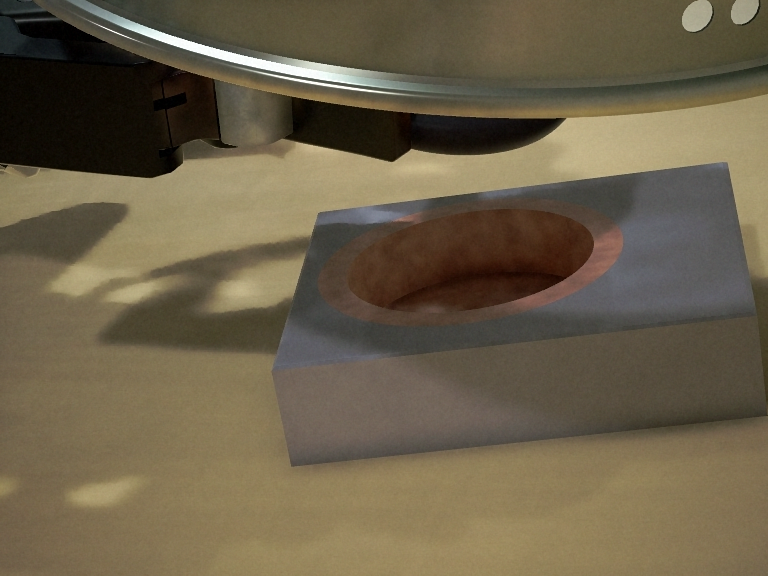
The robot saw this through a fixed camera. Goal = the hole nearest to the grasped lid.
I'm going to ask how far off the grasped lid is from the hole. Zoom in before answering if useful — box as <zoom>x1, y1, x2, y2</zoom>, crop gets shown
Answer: <zoom>230, 10, 660, 440</zoom>
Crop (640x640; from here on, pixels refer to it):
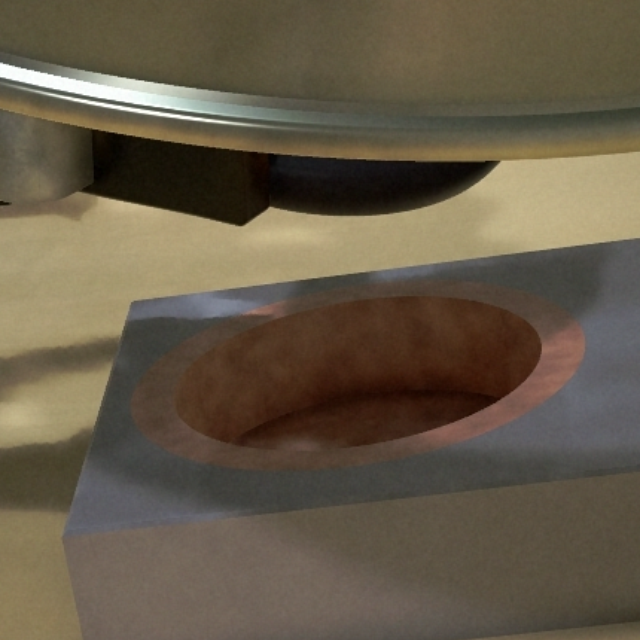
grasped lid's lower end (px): (333, 150)
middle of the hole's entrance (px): (356, 369)
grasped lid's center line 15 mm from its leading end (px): (338, 59)
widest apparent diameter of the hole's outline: 371 px
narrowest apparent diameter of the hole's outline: 144 px
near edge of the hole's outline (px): (368, 444)
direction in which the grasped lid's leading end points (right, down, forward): [-0.04, 0.85, 0.52]
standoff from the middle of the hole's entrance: 36.6 mm
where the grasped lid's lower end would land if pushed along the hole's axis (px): (368, 371)

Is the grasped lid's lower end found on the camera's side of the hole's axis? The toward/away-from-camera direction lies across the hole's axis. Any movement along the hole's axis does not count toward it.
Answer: yes

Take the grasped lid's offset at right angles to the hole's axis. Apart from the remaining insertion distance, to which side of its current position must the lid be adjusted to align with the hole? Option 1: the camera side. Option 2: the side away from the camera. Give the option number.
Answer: 2

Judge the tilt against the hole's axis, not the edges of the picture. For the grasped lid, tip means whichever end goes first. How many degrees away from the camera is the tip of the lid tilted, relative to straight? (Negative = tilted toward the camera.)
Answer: 8°

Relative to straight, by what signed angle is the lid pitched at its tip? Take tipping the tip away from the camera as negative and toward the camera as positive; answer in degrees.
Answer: -8°

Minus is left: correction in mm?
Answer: -1.9 mm

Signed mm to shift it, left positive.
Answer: 1.9 mm

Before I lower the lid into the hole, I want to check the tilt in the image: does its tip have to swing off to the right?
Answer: Yes

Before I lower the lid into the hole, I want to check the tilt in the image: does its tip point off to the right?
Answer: No
